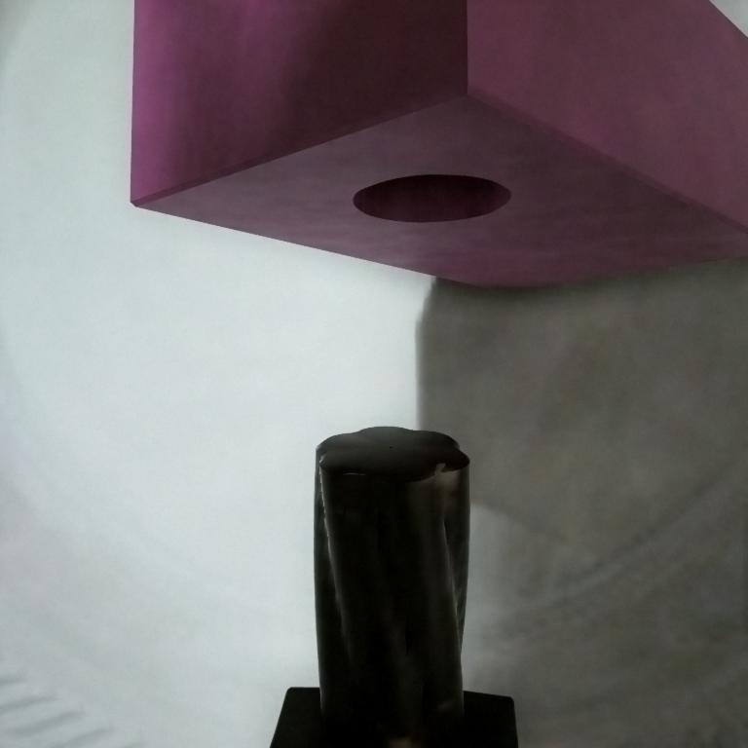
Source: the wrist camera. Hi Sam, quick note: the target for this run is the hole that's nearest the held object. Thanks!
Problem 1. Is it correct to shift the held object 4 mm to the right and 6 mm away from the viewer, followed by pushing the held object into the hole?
Not yet. Swing the held object's rear end 18° toward the viewer, pivoting on its leading end. Then make that move, and push it straight in.
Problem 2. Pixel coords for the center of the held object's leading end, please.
(390, 447)
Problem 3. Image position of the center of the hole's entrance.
(430, 200)
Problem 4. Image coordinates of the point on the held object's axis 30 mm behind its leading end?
(393, 726)
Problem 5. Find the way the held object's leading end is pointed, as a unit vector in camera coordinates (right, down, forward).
[-0.01, -0.97, -0.22]
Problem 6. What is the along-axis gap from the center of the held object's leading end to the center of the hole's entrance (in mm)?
26 mm
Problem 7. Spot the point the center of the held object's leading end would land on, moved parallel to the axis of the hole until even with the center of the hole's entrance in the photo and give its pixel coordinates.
(389, 183)
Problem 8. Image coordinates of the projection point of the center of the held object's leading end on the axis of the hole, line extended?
(432, 447)
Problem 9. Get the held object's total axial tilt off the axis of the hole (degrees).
18°
